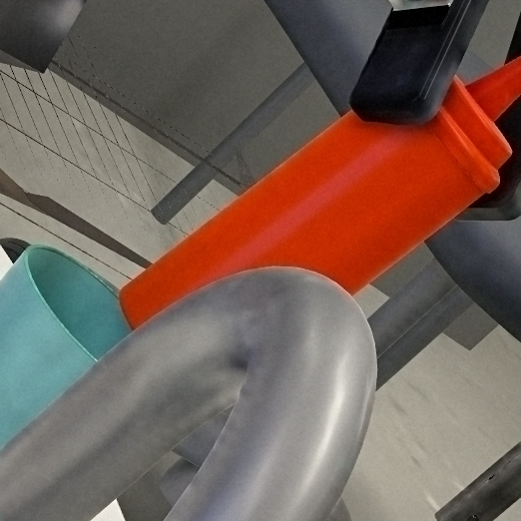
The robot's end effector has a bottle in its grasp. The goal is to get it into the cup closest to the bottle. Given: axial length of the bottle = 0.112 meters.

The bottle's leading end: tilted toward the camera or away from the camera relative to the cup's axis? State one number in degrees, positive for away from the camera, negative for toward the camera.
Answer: -4
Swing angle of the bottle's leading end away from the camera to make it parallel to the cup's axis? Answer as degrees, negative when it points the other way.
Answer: 4
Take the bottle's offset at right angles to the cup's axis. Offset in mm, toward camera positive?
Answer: -12 mm
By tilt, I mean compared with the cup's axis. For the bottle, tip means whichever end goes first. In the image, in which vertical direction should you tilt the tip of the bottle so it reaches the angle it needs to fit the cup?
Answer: Down
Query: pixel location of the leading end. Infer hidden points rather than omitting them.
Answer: (163, 349)
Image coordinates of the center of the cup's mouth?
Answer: (101, 321)
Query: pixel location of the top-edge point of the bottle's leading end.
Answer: (117, 291)
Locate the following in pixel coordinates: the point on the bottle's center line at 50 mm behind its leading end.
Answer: (329, 220)
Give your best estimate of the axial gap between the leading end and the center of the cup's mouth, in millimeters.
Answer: 2 mm
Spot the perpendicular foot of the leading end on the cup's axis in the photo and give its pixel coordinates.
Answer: (108, 314)
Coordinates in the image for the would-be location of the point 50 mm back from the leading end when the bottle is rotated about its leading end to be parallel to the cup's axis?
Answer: (313, 205)
